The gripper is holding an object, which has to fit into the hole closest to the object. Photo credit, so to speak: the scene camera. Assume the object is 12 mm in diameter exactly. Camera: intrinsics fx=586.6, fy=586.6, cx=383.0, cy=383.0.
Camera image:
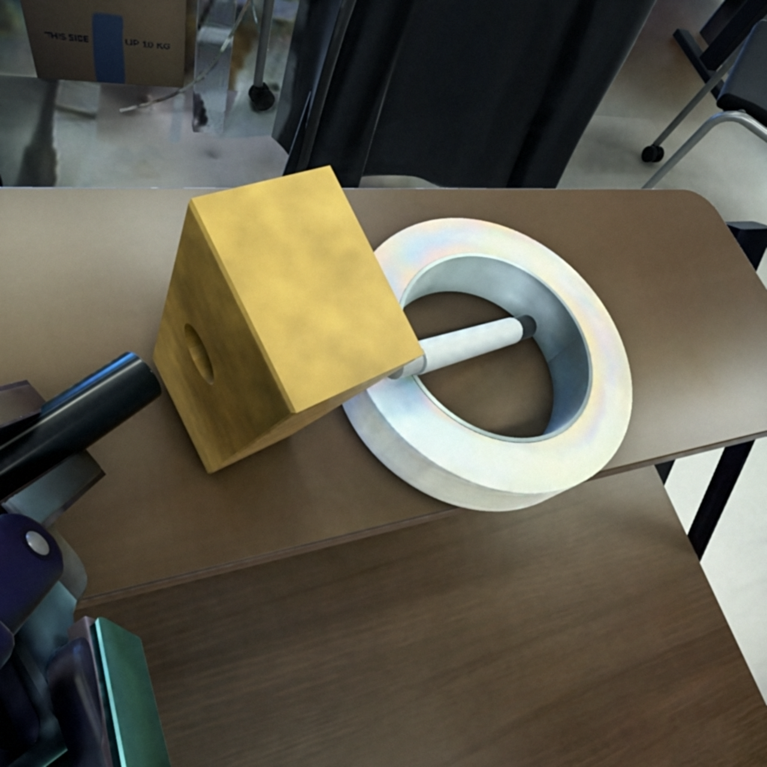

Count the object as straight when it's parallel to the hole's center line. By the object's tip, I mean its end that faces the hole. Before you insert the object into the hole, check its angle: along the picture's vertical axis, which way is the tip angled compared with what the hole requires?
Up
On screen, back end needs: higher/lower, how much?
Higher, 13°
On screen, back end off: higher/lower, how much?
Lower, 13°
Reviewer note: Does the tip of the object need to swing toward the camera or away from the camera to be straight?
The tip needs to swing 10° toward the camera.
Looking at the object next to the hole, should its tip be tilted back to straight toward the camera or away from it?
Its tip should be tilted back toward the camera.
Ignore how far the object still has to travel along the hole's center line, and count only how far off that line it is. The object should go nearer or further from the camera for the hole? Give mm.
Further, 2 mm.
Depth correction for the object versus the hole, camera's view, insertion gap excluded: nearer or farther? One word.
farther
